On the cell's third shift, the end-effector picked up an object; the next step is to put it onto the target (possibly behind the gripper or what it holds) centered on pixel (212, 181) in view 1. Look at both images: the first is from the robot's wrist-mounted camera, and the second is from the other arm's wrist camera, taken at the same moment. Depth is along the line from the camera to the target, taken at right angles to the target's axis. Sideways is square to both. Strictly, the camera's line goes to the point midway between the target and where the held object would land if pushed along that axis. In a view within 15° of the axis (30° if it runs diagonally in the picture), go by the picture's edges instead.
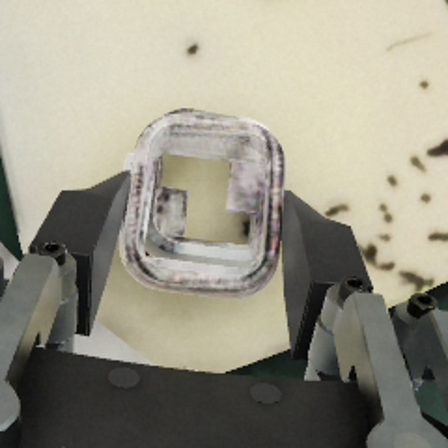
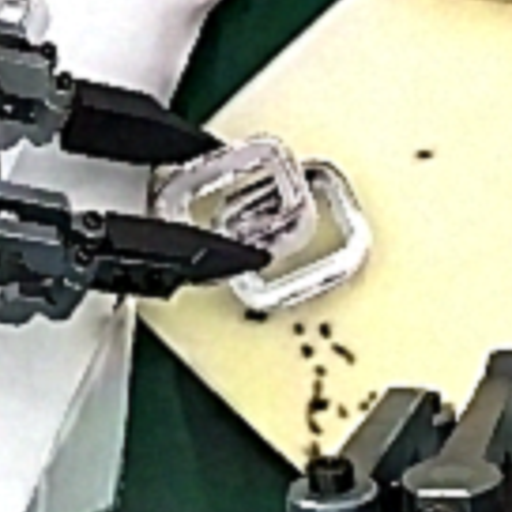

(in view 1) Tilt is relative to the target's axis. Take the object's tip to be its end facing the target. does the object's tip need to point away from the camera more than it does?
no
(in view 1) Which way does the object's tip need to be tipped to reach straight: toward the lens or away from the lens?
Toward the lens, by 4°.
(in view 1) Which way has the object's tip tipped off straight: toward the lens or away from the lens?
Away from the lens, by 4°.
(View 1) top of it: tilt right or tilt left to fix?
right
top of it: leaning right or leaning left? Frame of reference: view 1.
left
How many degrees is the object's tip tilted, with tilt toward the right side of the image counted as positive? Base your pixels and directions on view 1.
6°
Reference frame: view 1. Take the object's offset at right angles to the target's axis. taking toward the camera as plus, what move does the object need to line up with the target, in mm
-12.9 mm
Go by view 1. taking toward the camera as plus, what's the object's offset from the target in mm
+12.9 mm
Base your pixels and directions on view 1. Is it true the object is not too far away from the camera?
Yes
